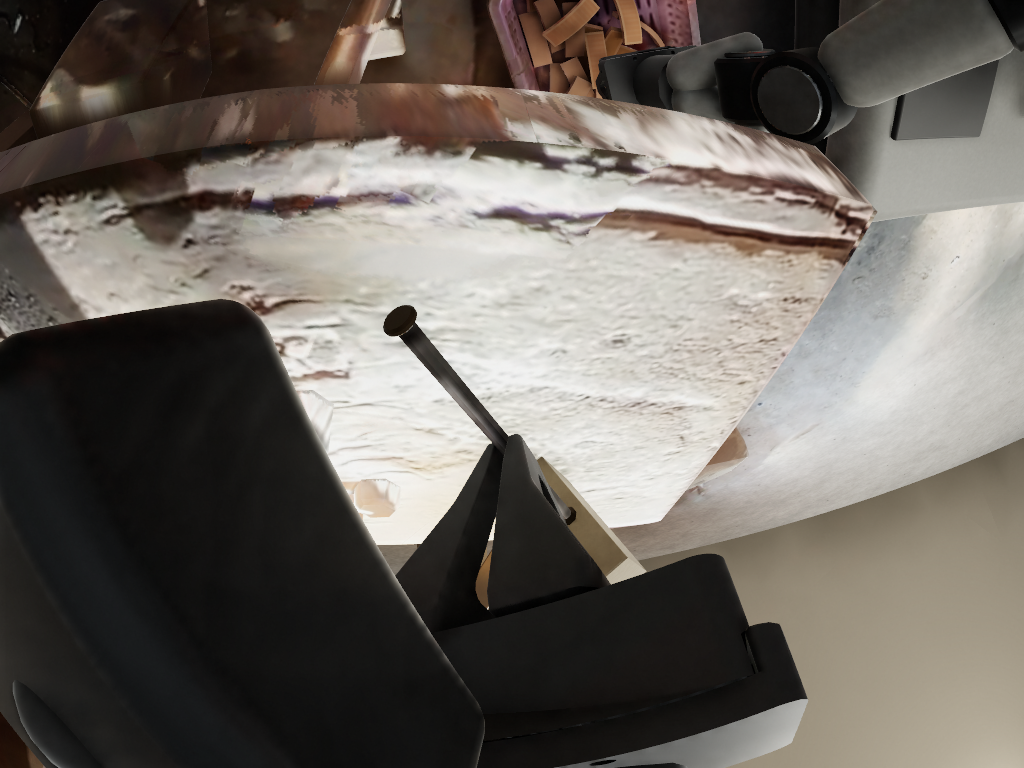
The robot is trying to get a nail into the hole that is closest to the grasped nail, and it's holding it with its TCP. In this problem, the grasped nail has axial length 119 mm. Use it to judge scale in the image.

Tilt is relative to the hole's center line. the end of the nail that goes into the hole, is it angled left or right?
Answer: left

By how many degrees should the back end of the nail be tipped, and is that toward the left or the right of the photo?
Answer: 4°, toward the left.

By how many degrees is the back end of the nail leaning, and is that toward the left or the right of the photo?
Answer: 4°, toward the right.

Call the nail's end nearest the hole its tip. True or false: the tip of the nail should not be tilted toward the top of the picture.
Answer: False

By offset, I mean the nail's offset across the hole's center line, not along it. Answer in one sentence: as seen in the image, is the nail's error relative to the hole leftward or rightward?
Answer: Its error is rightward.

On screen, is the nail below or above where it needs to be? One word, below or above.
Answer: below

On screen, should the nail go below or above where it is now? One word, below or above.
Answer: above

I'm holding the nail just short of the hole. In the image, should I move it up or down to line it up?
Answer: up
